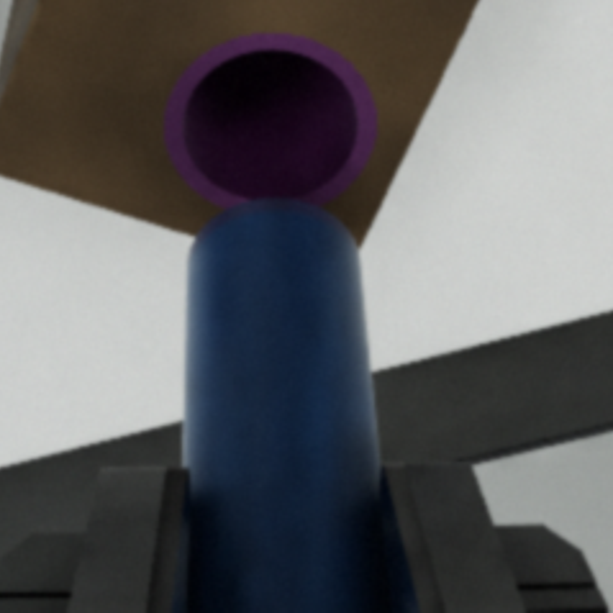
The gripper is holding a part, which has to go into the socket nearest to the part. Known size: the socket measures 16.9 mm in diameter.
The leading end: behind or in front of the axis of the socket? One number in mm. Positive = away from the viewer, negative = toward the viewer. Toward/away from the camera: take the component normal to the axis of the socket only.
7.5
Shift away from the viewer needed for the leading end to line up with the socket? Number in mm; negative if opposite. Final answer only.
-7.5
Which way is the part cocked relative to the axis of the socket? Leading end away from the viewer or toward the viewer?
toward
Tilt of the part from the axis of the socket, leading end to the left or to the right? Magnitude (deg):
left, 1°
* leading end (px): (273, 263)
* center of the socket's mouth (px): (270, 127)
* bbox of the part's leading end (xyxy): [186, 194, 360, 330]
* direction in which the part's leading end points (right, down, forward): [0.00, -0.47, 0.88]
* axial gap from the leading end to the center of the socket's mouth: 11.7 mm
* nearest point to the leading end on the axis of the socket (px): (272, 194)
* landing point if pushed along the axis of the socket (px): (271, 193)
